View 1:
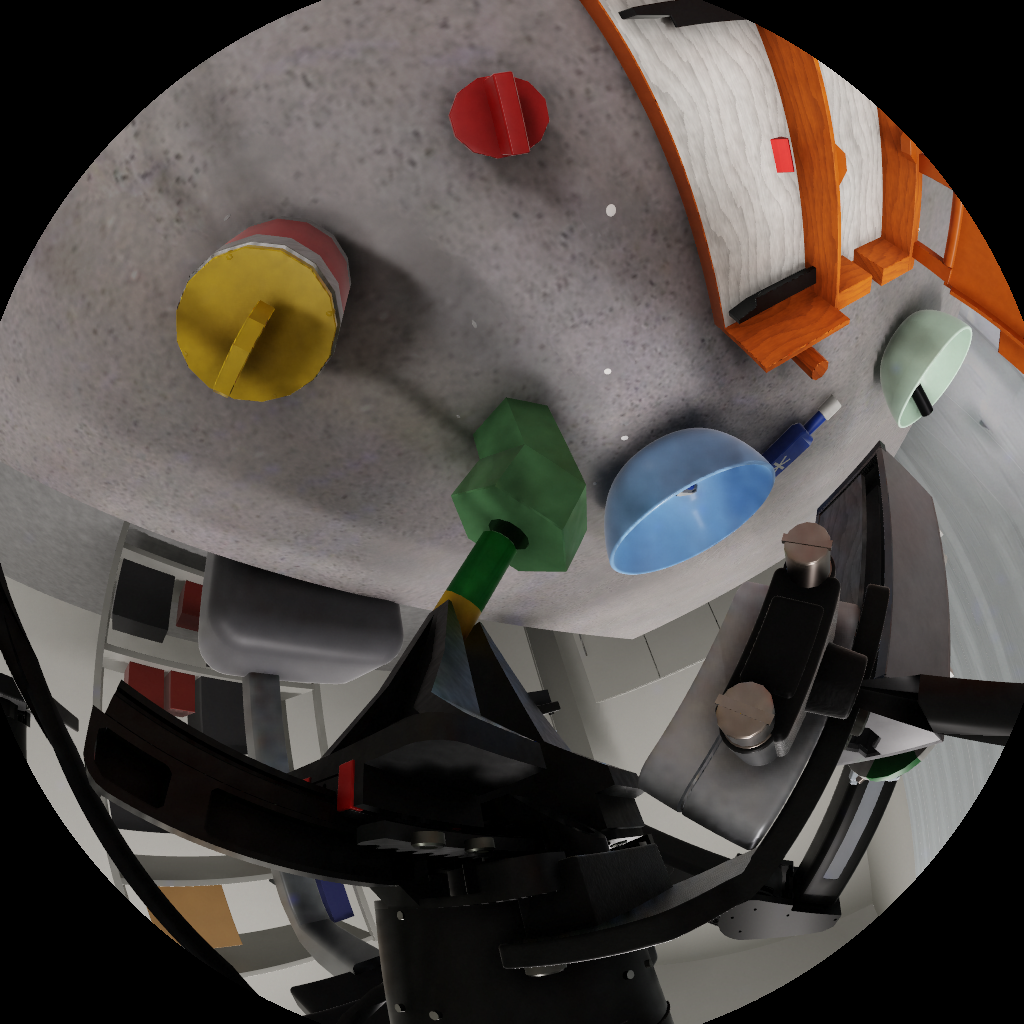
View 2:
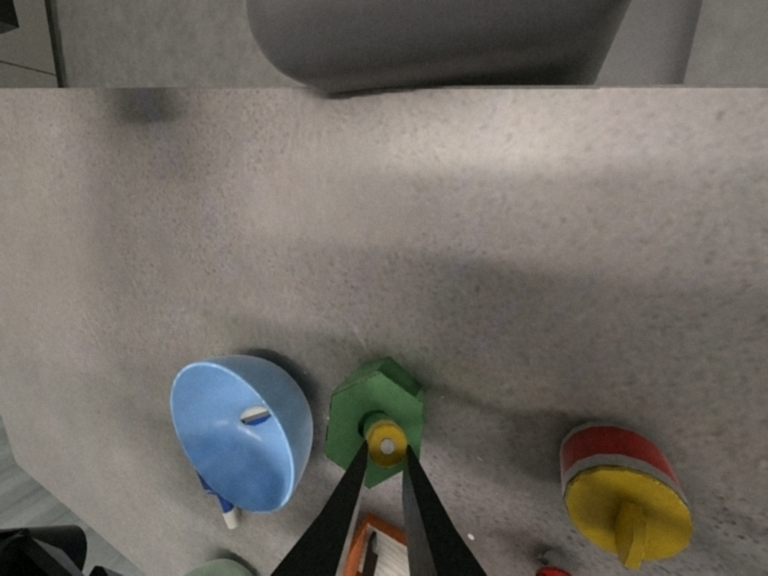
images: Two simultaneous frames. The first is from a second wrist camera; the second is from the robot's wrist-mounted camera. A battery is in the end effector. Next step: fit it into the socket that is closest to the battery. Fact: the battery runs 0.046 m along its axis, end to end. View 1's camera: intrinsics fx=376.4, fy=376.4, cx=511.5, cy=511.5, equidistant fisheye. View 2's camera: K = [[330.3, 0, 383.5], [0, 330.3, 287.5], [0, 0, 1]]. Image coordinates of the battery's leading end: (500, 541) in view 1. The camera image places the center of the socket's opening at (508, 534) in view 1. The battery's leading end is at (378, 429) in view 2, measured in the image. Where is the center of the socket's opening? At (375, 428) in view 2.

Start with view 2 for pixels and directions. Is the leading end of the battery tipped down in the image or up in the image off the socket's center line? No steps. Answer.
Down

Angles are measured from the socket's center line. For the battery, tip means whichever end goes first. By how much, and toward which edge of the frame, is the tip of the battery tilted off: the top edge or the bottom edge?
2.4° toward the bottom edge

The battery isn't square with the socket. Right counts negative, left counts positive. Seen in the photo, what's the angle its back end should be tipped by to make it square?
-2.2°

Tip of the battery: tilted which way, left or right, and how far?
2.2° to the right
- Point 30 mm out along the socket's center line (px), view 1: (473, 591)
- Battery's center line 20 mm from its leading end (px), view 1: (476, 579)
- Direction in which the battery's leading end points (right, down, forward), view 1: [0.46, -0.75, 0.48]
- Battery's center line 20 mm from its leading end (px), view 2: (382, 435)
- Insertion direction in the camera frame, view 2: [-0.13, 0.22, 0.97]
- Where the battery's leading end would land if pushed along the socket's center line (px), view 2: (377, 427)
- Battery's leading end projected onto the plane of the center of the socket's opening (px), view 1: (505, 532)

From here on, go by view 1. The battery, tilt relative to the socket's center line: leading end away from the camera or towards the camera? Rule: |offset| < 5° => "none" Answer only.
none
